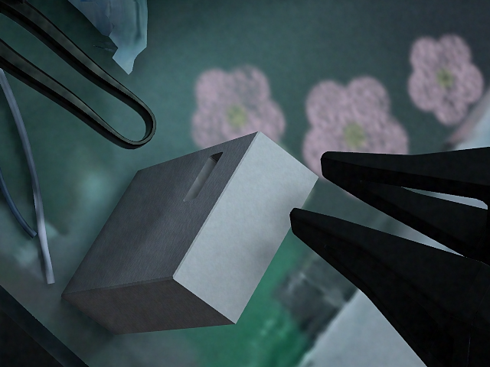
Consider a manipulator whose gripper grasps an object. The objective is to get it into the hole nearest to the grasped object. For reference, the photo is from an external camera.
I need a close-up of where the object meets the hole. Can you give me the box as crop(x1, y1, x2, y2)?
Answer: crop(20, 20, 300, 300)
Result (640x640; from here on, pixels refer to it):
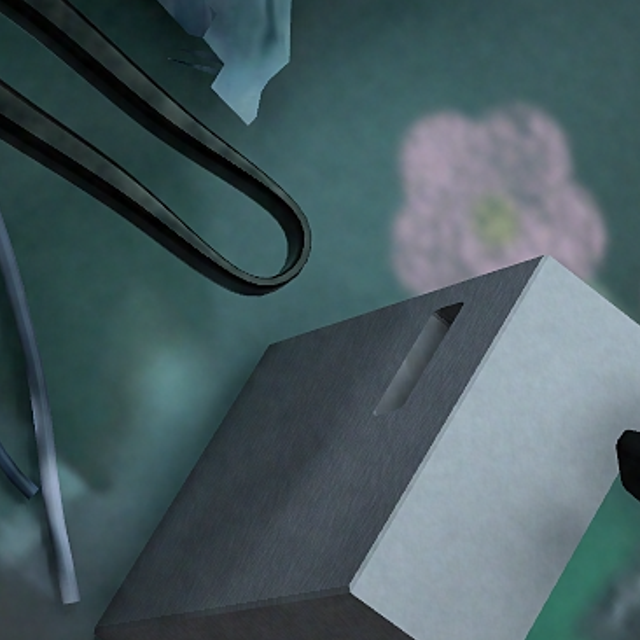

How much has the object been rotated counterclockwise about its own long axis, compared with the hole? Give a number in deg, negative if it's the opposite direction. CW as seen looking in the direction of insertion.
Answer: -2

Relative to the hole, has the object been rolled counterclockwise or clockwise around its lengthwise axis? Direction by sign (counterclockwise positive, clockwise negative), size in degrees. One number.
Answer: -2

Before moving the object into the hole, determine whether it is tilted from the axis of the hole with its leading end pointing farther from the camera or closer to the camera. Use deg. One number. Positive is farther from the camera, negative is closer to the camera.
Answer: -6

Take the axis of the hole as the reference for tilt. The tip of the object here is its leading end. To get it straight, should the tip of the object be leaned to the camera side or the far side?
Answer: Lean it 6° to the far side.

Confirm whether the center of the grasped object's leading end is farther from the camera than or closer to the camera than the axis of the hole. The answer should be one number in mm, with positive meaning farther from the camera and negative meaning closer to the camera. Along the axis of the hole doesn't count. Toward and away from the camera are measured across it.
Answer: +0.1

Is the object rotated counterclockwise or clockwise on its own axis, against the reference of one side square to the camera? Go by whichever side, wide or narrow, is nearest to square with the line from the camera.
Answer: Counterclockwise
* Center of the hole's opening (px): (418, 358)
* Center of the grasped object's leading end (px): (296, 273)
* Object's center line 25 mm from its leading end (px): (169, 175)
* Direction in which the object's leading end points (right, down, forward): [0.78, 0.60, 0.20]
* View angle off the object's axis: 82°
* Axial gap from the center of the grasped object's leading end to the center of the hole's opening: 24.3 mm
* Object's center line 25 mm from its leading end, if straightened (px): (171, 178)
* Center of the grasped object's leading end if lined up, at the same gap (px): (299, 269)
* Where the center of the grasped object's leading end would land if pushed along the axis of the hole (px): (414, 362)
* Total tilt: 7°
